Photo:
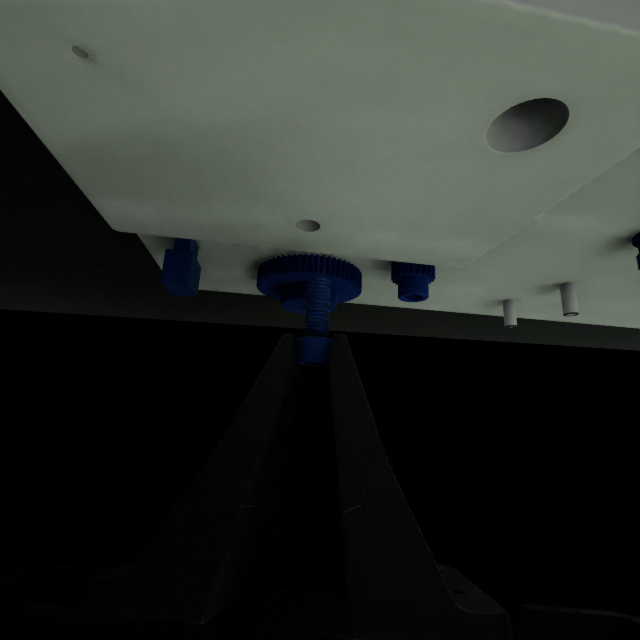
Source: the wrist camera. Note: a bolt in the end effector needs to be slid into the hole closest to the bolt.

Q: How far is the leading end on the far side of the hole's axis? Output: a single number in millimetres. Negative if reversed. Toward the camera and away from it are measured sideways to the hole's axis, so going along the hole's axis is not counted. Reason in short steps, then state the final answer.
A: Leading end at (319, 281), hole at (307, 226)
Gap along the axis ≈ 22.9 mm
Pushed straight in, it lands at (322, 220)
Its miss has a component of 6.1 px closer to the camera
Scale that way ≈ 1.36 px/mm
Offset = 6.1 / 1.36 = 4.5 mm
=> -4.5
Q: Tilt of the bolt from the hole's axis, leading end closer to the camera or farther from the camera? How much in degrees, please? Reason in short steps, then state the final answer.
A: If it were straight, the bolt would be seen about 70° from end-on
It's seen about 71° from end-on
Its rear end leans 71 - 70 = 1° farther from the camera, so its leading end points closer to the camera
=> closer, 1°
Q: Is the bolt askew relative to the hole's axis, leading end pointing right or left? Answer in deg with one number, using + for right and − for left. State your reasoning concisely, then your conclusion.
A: Leading end at (319, 281)
20 mm back along its center line: (316, 338)
If it were straight, that would be at (316, 338)
The difference has a component of 0.8 px left
At about 3.03 px/mm, that's 0.8 / 3.03 = 0.3 mm
Its rear end leans asin(0.3 / 20) = 1° that way, so its leading end points right
=> +1
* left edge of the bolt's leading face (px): (307, 280)
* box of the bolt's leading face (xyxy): [307, 277, 331, 285]
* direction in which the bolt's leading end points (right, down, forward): [0.05, -0.97, 0.23]
